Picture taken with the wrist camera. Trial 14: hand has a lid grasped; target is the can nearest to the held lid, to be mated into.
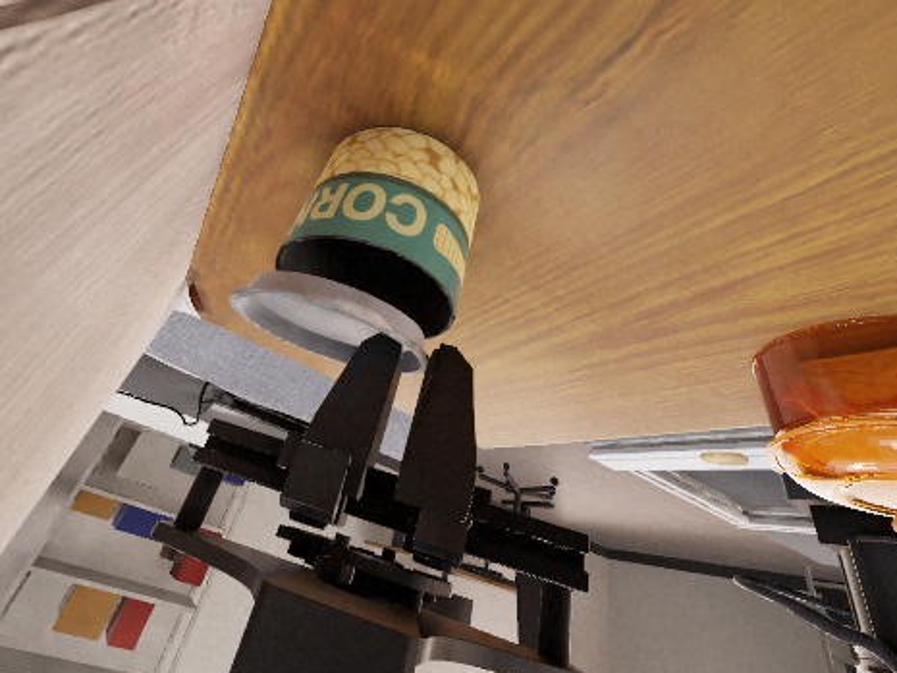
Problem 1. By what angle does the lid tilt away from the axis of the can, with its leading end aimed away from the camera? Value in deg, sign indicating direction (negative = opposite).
-9
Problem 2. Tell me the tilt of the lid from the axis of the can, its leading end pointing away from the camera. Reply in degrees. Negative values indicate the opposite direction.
-9
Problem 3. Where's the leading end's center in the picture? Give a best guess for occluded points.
[338, 314]
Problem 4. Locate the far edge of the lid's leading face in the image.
[331, 334]
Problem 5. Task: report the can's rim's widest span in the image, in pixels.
181 px
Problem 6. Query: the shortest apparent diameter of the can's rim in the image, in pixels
87 px
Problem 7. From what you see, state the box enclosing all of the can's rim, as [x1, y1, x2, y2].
[278, 237, 451, 340]
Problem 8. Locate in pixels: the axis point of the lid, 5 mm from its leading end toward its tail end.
[333, 328]
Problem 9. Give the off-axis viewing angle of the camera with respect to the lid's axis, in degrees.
74 deg
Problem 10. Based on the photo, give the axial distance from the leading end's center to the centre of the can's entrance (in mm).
10.0 mm
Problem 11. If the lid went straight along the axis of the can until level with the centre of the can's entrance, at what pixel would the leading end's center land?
[348, 289]
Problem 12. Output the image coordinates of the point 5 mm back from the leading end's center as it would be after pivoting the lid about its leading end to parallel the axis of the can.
[333, 328]
